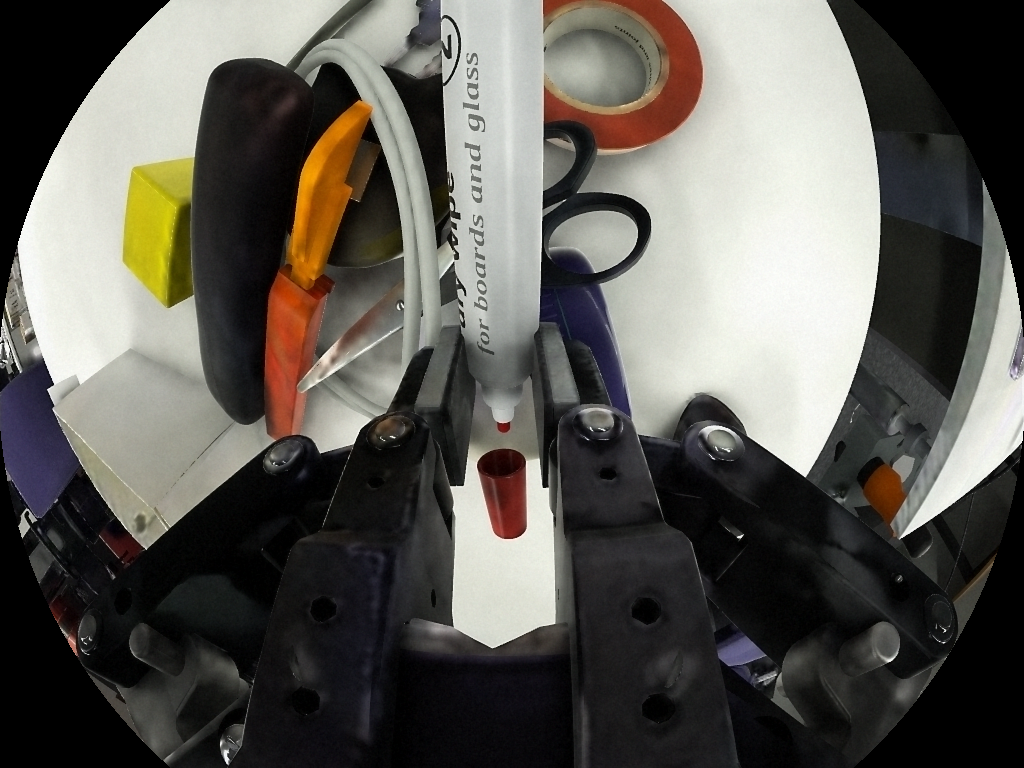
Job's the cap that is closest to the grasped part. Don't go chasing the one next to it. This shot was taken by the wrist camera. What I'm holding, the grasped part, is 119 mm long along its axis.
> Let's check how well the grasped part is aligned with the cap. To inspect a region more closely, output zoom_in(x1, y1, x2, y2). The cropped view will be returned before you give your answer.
zoom_in(410, 340, 590, 520)
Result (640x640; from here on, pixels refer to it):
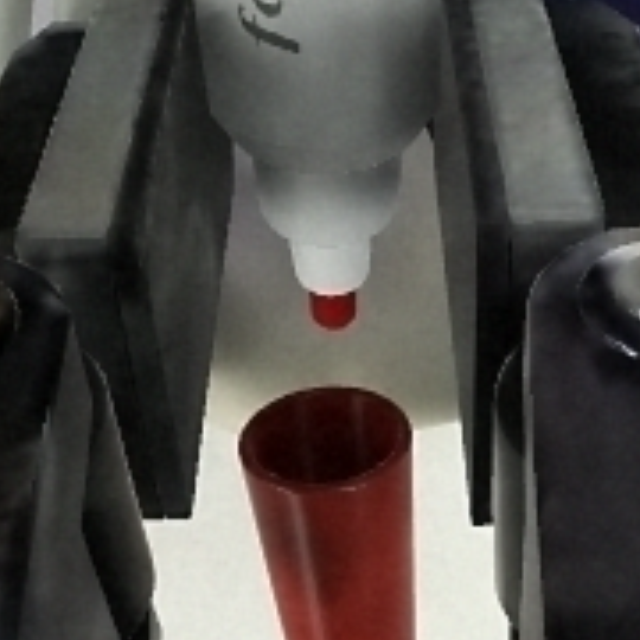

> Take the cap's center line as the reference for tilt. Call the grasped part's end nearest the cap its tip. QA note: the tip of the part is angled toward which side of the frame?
Left

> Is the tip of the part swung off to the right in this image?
No.

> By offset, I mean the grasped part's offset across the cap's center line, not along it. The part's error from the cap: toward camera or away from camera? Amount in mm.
Away from camera, 7.3 mm.

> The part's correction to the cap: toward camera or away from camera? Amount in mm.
Toward camera, 7.3 mm.

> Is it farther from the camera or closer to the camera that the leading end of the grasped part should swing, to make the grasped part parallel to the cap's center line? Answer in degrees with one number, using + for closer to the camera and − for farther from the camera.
15

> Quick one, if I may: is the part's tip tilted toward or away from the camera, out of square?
Away

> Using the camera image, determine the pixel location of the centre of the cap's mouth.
(324, 434)

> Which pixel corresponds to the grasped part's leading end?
(334, 320)

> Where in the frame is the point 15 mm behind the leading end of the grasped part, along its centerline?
(329, 191)

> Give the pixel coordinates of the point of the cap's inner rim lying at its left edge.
(250, 442)

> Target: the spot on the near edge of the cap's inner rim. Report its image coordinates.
(329, 480)

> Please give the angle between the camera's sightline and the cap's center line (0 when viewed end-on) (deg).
53

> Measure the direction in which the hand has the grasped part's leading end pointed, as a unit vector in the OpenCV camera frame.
[0.01, 0.77, 0.64]

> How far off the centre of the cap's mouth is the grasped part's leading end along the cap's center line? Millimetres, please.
6.7 mm

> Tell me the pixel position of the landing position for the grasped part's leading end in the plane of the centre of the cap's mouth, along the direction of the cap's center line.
(341, 383)

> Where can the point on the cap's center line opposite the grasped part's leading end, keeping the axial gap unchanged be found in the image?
(316, 370)
